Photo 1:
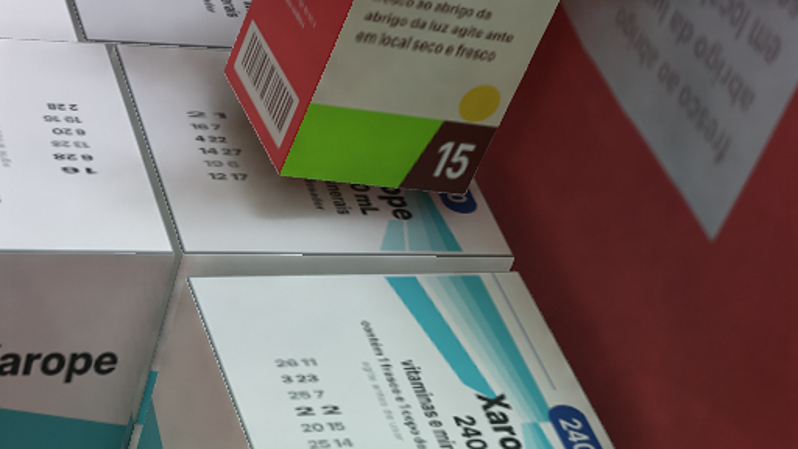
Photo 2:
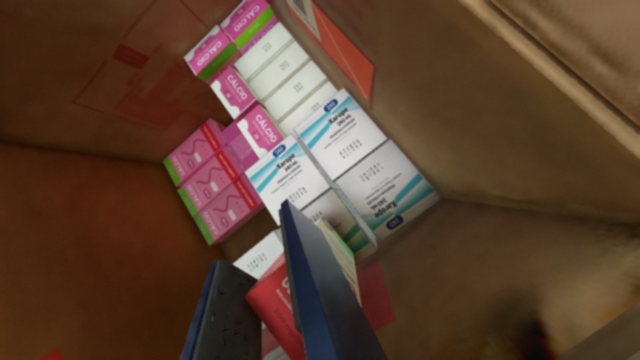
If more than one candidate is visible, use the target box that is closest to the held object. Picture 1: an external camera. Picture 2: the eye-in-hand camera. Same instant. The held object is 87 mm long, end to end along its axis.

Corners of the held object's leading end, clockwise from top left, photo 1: (221,71), (401,96), (465,196), (278,177)
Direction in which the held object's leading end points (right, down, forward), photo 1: [-0.37, 0.79, 0.49]
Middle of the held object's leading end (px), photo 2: (322,246)
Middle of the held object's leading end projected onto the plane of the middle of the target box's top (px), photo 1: (333,162)

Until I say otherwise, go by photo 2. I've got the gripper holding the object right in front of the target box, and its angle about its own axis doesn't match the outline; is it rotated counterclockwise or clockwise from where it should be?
It's rotated 3.1° counterclockwise from where it should be.

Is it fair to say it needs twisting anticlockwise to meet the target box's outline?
No
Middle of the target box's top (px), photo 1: (310,147)

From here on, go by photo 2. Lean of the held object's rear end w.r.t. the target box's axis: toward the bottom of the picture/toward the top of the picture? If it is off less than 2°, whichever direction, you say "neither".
Down

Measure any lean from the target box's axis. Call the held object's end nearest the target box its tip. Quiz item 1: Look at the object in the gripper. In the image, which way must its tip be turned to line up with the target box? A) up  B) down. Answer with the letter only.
B
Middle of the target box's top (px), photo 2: (326,238)

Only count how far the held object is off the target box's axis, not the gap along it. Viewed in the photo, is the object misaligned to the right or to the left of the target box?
Left

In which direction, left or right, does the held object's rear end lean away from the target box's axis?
Right
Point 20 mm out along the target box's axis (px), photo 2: (320,243)
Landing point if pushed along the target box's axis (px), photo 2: (324,244)
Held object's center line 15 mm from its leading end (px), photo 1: (372,67)
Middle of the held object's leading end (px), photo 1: (343,134)
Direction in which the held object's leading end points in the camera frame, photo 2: [0.11, 0.03, 0.99]

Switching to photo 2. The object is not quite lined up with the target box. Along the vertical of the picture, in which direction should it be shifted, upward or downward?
Upward
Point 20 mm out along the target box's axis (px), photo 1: (337,62)
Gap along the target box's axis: 6.8 mm
